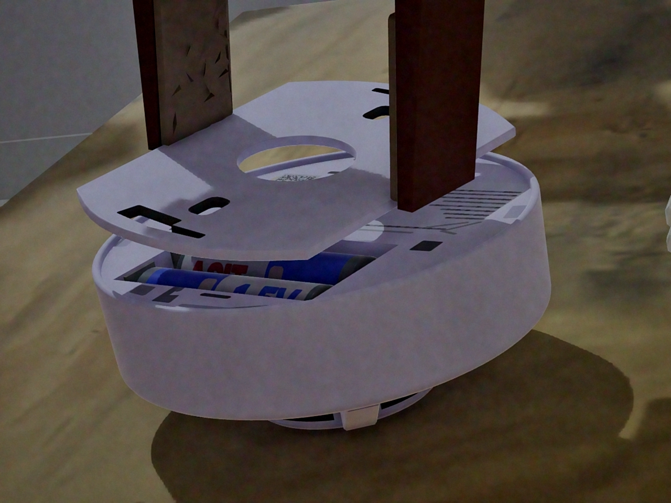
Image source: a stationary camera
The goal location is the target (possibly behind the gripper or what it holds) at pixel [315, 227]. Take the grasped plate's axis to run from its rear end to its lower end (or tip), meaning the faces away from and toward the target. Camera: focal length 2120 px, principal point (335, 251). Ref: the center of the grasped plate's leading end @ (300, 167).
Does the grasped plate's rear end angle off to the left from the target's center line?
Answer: no
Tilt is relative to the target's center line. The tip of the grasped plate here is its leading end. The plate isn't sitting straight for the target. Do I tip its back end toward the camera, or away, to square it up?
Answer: Away
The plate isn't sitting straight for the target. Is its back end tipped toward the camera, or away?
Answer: Toward
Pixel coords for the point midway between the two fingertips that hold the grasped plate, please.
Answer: (307, 159)
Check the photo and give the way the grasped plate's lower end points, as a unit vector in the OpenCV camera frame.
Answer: [0.05, 0.91, 0.42]
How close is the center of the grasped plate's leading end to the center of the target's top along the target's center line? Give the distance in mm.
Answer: 13.9 mm
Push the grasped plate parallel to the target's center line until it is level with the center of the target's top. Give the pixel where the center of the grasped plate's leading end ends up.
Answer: (312, 228)
